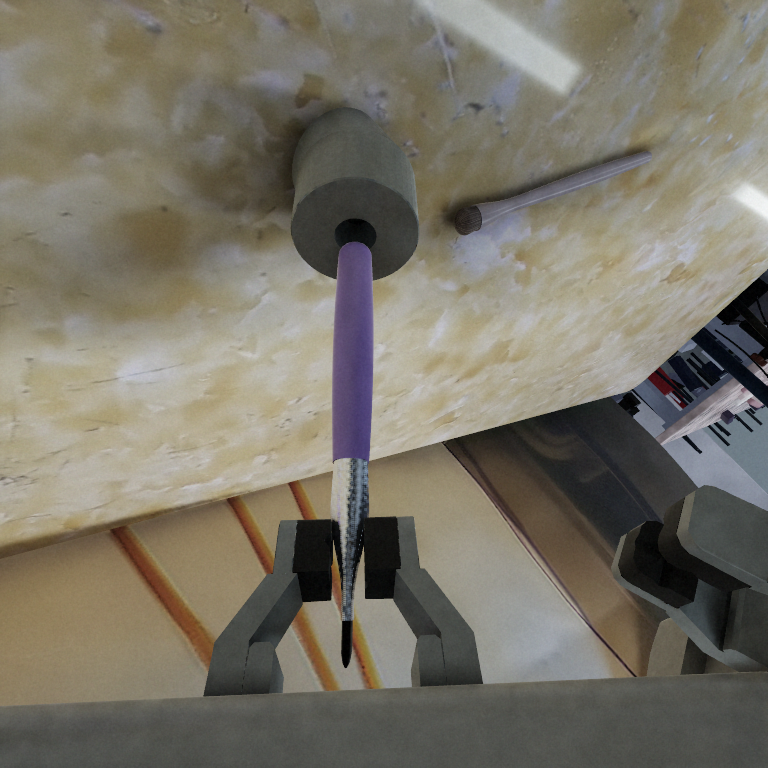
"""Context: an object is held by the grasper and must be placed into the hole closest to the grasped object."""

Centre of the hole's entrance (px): [355, 236]
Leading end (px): [355, 246]
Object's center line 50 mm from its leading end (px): [353, 359]
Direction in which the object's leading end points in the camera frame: [-0.01, -0.91, 0.42]
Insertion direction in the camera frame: [-0.02, -0.83, 0.56]
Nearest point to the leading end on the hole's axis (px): [354, 255]
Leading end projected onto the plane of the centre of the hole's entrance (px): [355, 227]
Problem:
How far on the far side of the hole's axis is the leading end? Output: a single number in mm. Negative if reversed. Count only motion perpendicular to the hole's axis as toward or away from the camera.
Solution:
-4.5
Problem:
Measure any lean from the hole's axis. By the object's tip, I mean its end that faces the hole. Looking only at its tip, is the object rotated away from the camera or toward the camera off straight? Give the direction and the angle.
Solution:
Toward the camera, 9.1°
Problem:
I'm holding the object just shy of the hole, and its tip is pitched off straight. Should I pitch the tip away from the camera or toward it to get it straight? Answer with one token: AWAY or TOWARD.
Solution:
AWAY
